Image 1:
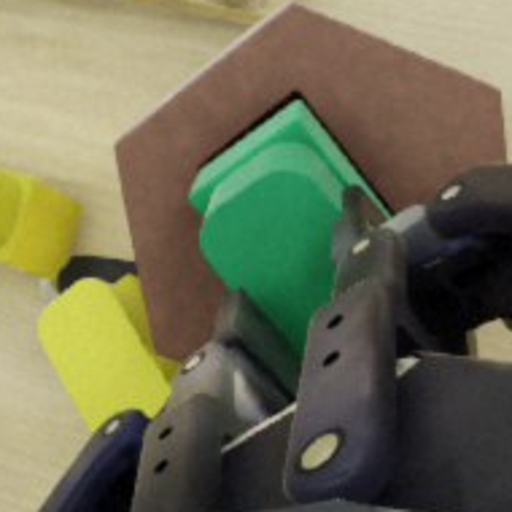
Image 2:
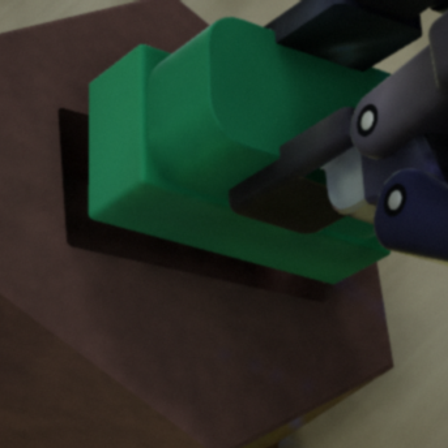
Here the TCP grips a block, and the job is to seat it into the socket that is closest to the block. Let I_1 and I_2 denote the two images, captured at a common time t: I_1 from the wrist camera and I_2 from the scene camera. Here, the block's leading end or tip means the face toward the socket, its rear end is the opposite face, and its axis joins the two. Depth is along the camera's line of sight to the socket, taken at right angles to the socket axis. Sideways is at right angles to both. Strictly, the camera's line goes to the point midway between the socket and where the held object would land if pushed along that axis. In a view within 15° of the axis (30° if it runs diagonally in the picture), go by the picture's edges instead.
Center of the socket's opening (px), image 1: [323, 226]
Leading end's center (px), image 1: [325, 234]
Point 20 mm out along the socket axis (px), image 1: [329, 250]
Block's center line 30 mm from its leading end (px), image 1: [327, 285]
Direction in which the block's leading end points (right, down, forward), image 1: [-0.04, -0.26, 0.97]
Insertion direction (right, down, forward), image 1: [-0.10, -0.17, 0.98]
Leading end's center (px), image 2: [216, 186]
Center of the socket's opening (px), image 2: [195, 207]
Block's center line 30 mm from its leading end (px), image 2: [305, 129]
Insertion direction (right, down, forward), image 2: [-0.59, 0.45, 0.67]
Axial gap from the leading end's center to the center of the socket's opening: 9.1 mm
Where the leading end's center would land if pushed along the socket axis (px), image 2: [193, 206]
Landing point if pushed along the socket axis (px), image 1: [323, 224]

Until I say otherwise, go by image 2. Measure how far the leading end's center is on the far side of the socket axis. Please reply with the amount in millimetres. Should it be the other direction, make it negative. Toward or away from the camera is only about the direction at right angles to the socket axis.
-0.2

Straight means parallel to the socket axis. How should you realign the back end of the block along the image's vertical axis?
Tilt it up

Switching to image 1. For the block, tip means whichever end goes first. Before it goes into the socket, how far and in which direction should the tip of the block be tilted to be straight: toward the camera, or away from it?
4° away from the camera

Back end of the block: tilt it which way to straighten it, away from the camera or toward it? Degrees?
Toward the camera, 4°
